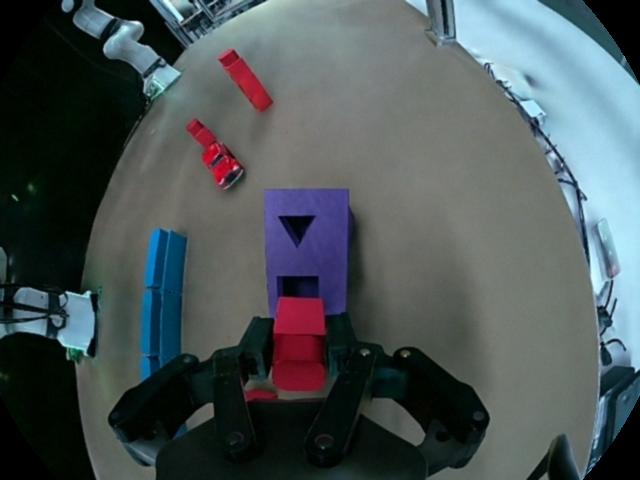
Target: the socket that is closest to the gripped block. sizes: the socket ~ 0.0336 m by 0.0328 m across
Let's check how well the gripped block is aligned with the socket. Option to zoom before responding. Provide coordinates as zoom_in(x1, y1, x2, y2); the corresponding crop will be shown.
zoom_in(210, 220, 390, 400)
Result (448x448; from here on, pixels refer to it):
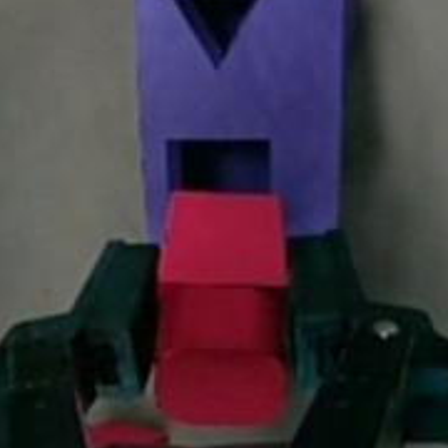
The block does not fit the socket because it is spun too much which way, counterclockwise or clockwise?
clockwise
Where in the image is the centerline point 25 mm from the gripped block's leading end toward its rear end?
(223, 293)
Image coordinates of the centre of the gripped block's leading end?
(225, 236)
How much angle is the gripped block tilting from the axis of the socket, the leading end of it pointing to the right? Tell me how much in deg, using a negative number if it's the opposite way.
-2
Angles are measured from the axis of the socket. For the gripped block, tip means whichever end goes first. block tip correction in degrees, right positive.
2
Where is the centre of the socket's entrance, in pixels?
(219, 190)
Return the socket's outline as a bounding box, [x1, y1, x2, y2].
[165, 139, 271, 237]
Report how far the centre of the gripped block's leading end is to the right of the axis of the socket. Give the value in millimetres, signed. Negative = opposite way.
3.5
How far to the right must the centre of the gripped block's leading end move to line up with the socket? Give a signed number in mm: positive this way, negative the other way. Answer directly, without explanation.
-3.5
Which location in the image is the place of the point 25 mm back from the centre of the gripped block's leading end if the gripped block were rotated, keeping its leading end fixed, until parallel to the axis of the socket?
(221, 278)
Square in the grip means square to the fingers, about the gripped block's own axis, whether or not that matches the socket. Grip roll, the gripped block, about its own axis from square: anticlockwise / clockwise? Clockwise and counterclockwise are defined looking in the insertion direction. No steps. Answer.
clockwise
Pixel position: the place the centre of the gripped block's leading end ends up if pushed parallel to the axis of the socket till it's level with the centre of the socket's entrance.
(227, 216)
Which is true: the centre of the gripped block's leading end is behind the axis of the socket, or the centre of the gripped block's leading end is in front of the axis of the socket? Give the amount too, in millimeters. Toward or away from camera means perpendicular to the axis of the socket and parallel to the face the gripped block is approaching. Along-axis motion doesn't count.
behind, 8.8 mm
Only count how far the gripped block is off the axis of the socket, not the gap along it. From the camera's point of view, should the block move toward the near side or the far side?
Toward the near side.
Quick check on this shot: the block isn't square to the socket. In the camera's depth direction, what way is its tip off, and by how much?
Toward the camera, 11°
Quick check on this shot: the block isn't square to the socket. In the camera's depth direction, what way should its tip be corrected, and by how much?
Away from the camera, 11°
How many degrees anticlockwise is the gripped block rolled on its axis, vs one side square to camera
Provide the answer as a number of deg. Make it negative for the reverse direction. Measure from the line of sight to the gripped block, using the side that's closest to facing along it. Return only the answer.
1
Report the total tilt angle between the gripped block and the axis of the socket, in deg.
11°
